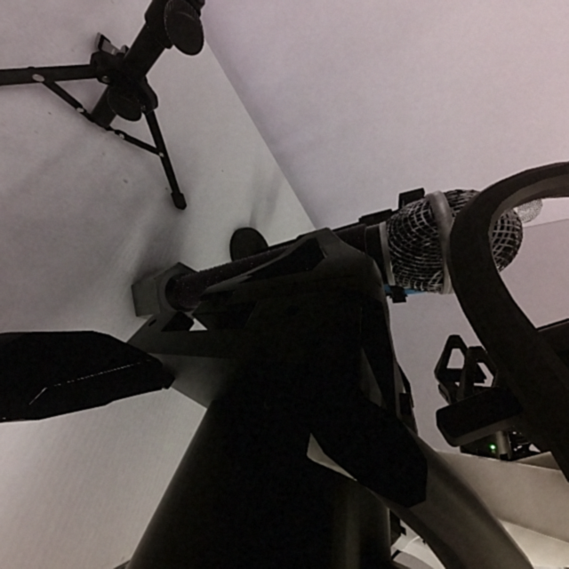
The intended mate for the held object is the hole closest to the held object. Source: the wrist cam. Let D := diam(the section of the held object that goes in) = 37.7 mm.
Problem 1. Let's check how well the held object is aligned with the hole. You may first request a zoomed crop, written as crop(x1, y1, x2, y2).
crop(130, 230, 230, 330)
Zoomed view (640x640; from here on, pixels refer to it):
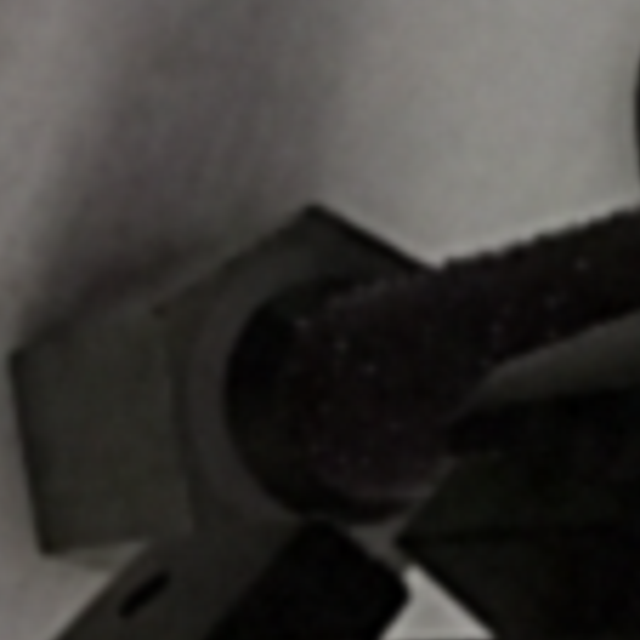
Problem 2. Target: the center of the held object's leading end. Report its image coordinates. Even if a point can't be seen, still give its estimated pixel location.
[380, 394]
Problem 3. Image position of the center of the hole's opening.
[353, 400]
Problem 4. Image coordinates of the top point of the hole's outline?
[323, 275]
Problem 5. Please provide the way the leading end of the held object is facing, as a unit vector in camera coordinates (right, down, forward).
[-0.85, 0.13, 0.51]
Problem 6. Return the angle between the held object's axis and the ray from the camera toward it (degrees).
33 deg
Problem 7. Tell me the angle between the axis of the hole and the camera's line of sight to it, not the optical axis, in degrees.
33 deg
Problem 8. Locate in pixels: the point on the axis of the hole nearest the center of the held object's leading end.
[362, 398]
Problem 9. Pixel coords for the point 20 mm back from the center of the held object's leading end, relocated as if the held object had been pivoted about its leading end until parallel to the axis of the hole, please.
[457, 378]
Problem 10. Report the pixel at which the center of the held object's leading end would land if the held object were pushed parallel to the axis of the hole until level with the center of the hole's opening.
[370, 396]
